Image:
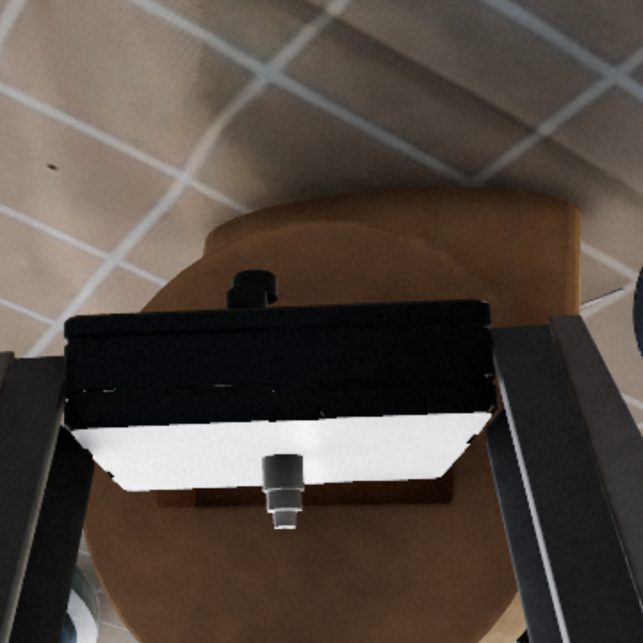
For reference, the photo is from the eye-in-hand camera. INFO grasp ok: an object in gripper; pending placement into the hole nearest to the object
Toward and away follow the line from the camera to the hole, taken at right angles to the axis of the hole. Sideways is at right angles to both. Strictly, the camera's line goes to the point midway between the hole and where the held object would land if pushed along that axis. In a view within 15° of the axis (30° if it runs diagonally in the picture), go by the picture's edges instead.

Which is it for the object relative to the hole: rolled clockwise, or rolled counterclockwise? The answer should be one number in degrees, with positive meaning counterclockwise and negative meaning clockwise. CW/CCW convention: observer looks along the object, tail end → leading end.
+4

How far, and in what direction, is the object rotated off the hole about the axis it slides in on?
4 degrees counterclockwise

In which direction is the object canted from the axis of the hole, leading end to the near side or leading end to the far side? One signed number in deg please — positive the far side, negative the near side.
+17

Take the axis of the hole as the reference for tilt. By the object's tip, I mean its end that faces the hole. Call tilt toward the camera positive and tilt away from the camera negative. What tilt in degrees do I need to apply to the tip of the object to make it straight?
+17°

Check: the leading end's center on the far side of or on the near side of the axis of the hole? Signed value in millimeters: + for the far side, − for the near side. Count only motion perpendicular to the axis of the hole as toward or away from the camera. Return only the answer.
-2.5

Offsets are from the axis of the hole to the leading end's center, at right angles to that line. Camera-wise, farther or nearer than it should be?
Nearer

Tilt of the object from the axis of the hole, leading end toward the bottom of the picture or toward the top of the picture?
down

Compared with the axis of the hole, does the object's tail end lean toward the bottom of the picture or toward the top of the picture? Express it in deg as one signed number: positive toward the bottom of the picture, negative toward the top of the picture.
-9
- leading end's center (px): [281, 442]
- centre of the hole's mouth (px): [299, 458]
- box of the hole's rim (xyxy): [155, 406, 453, 507]
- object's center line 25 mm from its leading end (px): [280, 412]
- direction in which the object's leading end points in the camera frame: [0.00, 0.20, 0.98]
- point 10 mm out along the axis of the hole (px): [281, 450]
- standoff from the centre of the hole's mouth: 17.6 mm
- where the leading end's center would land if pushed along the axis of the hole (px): [312, 458]
